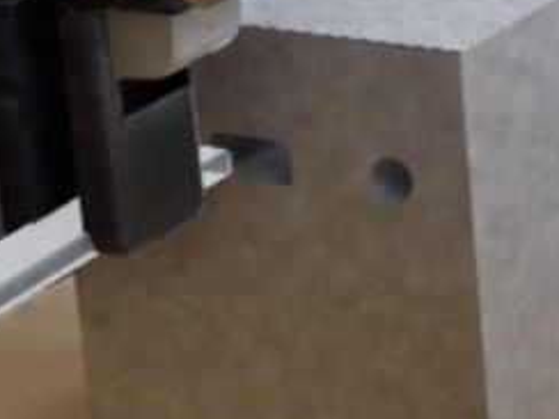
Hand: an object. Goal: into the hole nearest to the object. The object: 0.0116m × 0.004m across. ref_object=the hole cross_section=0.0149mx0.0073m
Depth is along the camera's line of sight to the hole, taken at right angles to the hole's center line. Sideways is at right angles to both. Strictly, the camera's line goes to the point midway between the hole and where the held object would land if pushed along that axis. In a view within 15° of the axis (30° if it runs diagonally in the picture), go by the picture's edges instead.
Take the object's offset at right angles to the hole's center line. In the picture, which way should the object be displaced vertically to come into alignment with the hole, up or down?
Down
